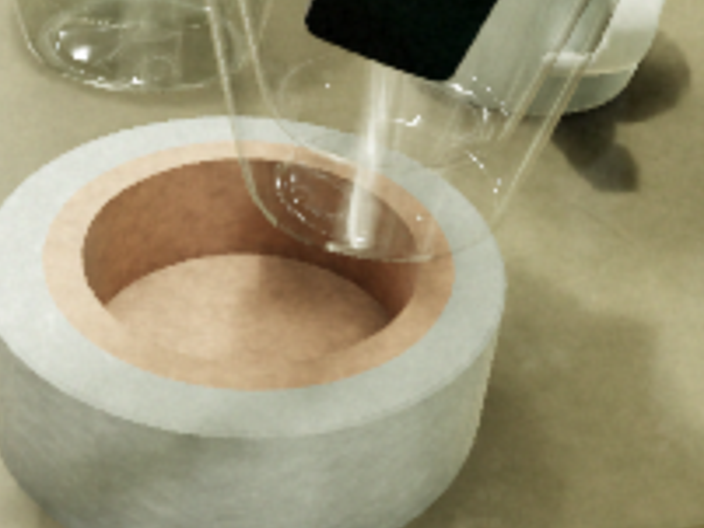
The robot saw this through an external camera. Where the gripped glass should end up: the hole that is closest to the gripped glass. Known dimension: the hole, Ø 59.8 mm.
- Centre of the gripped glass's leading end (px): (379, 186)
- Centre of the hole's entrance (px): (257, 250)
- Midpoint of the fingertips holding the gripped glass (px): (382, 15)
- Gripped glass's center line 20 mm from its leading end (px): (391, 91)
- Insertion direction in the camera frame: [-0.20, 0.81, 0.55]
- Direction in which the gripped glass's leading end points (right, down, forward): [-0.19, 0.81, 0.55]
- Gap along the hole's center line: 16.6 mm
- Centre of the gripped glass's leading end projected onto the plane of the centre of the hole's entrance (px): (369, 259)

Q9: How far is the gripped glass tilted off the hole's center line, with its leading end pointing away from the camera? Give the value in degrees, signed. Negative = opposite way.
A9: 0

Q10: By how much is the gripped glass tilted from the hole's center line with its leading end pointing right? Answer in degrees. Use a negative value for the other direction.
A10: 0

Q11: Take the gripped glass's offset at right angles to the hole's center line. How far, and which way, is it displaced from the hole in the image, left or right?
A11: 20.3 mm right

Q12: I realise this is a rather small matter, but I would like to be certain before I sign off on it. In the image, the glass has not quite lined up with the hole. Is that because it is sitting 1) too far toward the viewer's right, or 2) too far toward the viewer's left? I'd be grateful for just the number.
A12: 1
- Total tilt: 0°
